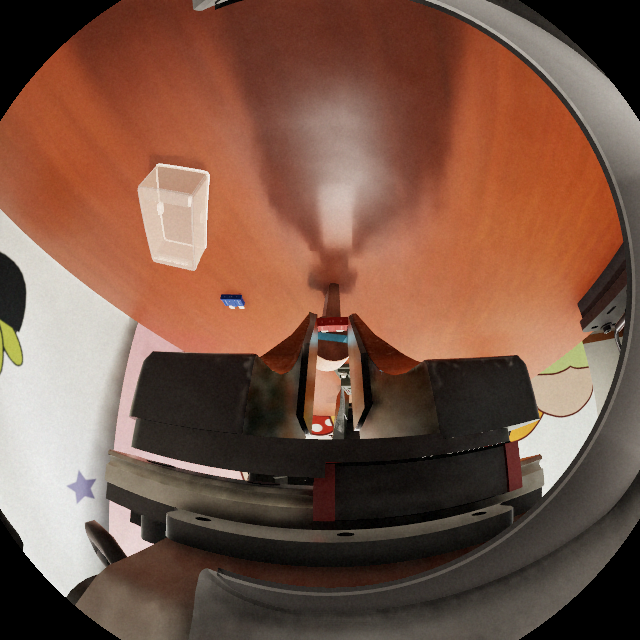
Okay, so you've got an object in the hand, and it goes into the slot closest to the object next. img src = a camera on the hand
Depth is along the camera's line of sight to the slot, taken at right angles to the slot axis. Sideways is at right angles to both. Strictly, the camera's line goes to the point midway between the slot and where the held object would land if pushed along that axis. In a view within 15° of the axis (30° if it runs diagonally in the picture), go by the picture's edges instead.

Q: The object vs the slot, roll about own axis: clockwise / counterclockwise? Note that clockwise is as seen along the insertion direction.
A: Counterclockwise
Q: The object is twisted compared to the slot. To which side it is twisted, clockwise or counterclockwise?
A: Counterclockwise
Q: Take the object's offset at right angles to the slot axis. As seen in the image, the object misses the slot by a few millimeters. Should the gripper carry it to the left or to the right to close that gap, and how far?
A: To the right, 2 mm
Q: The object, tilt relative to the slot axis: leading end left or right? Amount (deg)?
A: Right, 9°
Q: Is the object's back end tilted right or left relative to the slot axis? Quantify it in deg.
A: Left, 9°
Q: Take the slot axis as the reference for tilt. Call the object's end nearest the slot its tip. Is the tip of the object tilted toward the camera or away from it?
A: away
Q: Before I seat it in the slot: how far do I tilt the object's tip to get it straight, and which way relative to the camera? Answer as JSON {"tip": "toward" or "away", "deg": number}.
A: {"tip": "toward", "deg": 13}
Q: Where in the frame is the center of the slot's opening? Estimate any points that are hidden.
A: [332, 337]
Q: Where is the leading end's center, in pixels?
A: [332, 331]
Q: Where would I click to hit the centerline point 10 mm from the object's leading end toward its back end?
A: [331, 326]
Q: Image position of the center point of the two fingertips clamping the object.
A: [331, 311]
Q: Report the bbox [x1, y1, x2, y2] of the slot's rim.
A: [317, 332, 346, 342]
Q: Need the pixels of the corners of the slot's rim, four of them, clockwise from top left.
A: [318, 332], [346, 335], [346, 342], [317, 338]
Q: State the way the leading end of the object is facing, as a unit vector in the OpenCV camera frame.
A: [0.07, 0.34, 0.94]
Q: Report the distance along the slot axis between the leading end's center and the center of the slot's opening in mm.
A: 2 mm
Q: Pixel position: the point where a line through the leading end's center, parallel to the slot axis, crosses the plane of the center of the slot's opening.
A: [331, 332]
